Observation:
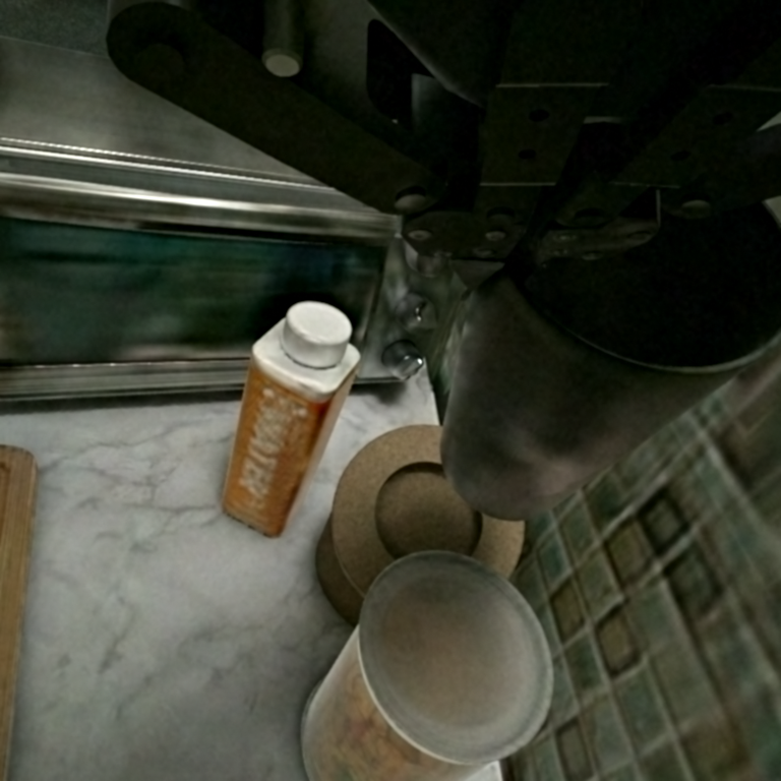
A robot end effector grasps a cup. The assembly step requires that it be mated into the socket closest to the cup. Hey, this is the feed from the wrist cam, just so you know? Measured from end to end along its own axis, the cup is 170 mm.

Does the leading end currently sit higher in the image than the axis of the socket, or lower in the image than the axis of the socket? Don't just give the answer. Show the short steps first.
Leading end at (503, 455), socket at (428, 516)
Gap along the axis ≈ 103.7 mm
Pushed straight in, it lands at (467, 497)
Its miss has a component of 19.1 px up in the image
Scale that way ≈ 1.45 px/mm
Offset = 19.1 / 1.45 = 13.2 mm
Answer: higher

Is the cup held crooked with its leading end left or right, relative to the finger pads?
left

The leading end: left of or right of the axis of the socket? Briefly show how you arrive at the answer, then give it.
Leading end at (503, 455), socket at (428, 516)
Gap along the axis ≈ 103.7 mm
Pushed straight in, it lands at (467, 497)
Its miss has a component of 38.8 px right
Scale that way ≈ 1.44 px/mm
Offset = 38.8 / 1.44 = 26.9 mm
Answer: right

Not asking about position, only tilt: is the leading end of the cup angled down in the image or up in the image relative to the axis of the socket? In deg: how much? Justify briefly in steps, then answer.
Leading end at (503, 455)
50 mm back along its center line: (529, 416)
If it were straight, that would be at (531, 425)
The difference has a component of 9.2 px up in the image
At about 2.07 px/mm, that's 9.2 / 2.07 = 4.4 mm
Its rear end leans asin(4.4 / 50) = 5° that way, so its leading end points down in the image
Answer: down, 5°
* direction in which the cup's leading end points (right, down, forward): [-0.07, 0.46, 0.88]
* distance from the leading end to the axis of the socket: 30.1 mm
